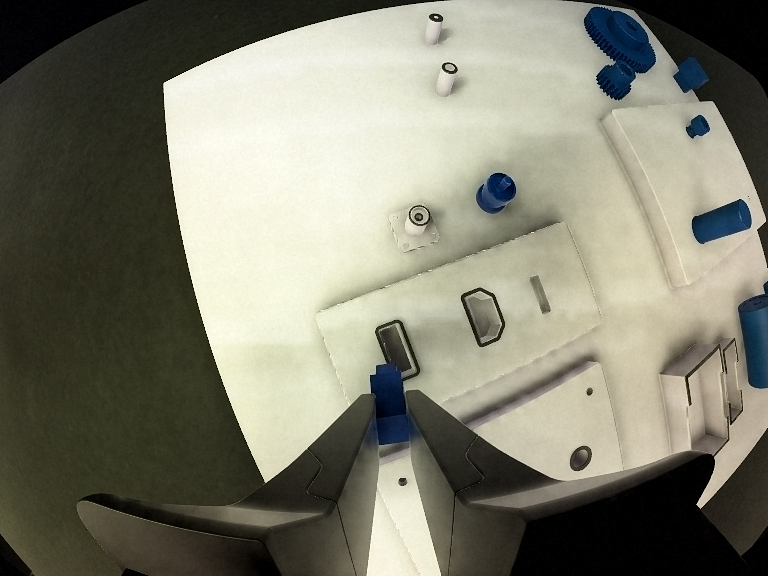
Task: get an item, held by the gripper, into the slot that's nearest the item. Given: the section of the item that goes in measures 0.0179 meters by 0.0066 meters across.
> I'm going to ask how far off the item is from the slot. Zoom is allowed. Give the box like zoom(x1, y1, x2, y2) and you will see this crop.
zoom(310, 260, 500, 450)
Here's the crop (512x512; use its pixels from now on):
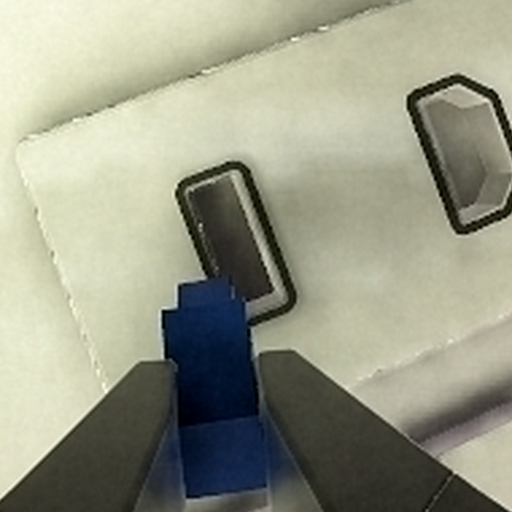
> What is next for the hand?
Tilt the item's rear end 2.2° right and 18.9° up in the image, pivoting on its leading end. Turn it 10.3° counterclockwise, as seen from its rear end. Move the item 3.7 mm right and 11.5 mm up in the image. Then guide it straight in.
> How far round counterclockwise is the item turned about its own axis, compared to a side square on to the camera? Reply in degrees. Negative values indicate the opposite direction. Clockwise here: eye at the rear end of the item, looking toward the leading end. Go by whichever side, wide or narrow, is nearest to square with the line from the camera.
7.2
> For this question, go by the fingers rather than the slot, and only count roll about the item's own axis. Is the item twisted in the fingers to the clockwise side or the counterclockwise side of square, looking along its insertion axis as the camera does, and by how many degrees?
the counterclockwise side, 5.6 degrees
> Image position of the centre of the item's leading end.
[216, 342]
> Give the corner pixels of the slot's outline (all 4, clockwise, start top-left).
[186, 191], [236, 172], [285, 300], [236, 319]
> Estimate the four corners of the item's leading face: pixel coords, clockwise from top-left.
[178, 283], [230, 275], [252, 396], [202, 404]
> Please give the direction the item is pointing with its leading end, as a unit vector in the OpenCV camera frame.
[-0.01, -0.21, 0.98]
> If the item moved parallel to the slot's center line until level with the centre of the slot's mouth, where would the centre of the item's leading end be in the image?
[210, 327]
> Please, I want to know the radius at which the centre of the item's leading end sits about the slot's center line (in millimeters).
12.1 mm
